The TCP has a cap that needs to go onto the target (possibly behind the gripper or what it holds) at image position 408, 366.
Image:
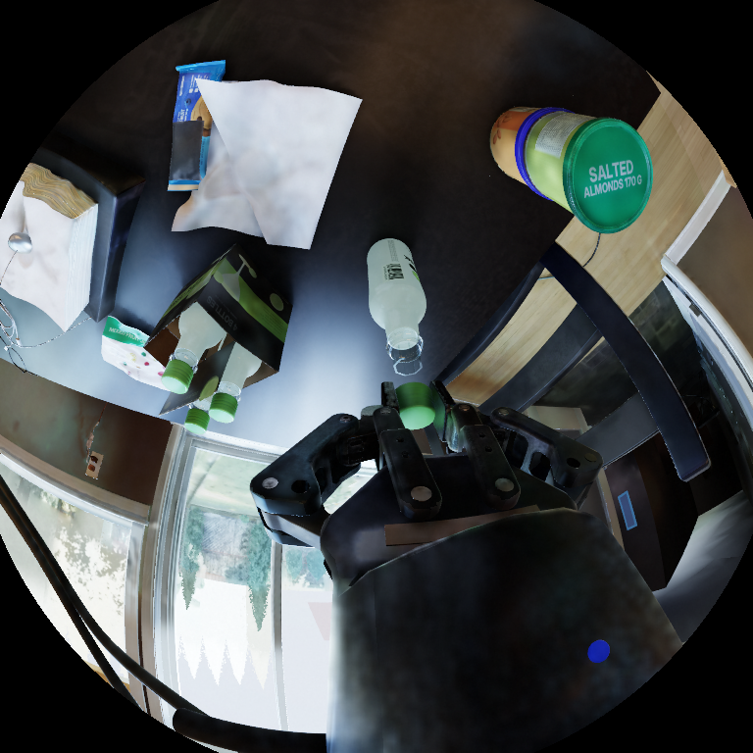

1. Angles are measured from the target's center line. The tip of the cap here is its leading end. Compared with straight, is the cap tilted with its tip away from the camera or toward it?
It's tilted with its tip away from the camera.

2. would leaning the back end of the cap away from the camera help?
yes

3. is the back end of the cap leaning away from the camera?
no

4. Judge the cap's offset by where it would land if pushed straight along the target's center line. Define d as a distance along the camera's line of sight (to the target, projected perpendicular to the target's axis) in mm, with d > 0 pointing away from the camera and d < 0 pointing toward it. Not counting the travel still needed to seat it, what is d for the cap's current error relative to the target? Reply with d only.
-3.3
